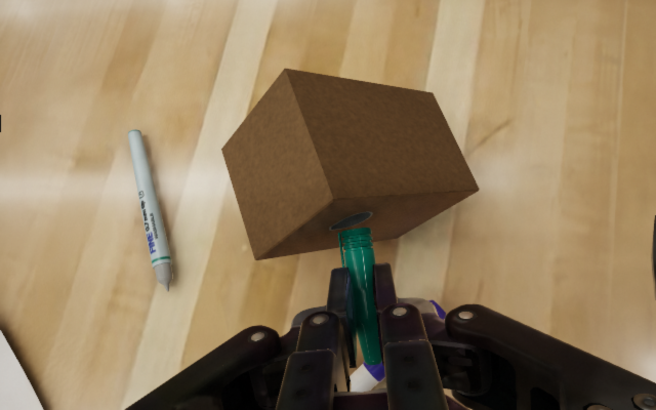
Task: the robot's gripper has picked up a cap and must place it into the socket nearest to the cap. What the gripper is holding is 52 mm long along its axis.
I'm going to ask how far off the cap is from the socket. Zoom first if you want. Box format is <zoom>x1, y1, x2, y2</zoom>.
<zoom>240, 190, 410, 360</zoom>
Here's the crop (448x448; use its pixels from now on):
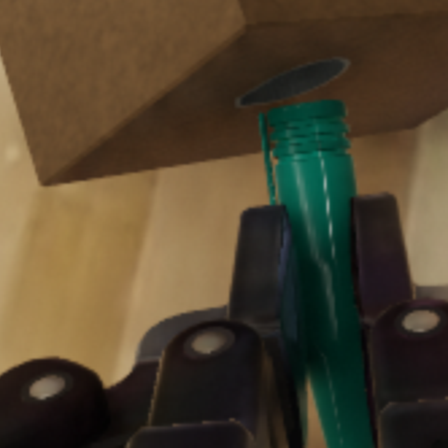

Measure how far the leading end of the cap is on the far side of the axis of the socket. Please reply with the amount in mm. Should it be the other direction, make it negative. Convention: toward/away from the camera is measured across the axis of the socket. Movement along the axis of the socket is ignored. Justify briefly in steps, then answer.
Leading end at [300, 105], socket at [292, 83]
Gap along the axis ≈ 3.8 mm
Pushed straight in, it lands at [292, 83]
Its miss has a component of 0.4 px nearer to the camera
Scale that way ≈ 1.66 px/mm
Offset = 0.4 / 1.66 = 0.2 mm
So: -0.2

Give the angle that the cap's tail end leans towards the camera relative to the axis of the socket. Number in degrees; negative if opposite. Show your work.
If it were straight, the cap would be seen about 77° from end-on
It's seen about 85° from end-on
Its tail end leans 85 - 77 = 8° further from the camera, so its leading end points nearer to the camera
So: -8

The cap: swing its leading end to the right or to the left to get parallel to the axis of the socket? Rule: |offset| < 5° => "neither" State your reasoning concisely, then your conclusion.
Leading end at [300, 105]
30 mm back along its center line: [330, 306]
If it were straight, that would be at [373, 295]
The difference has a component of 44.2 px to the left
At about 6.85 px/mm, that's 44.2 / 6.85 = 6.5 mm
Its tail end leans asin(6.5 / 30) = 13° that way, so its leading end points to the right
So: left
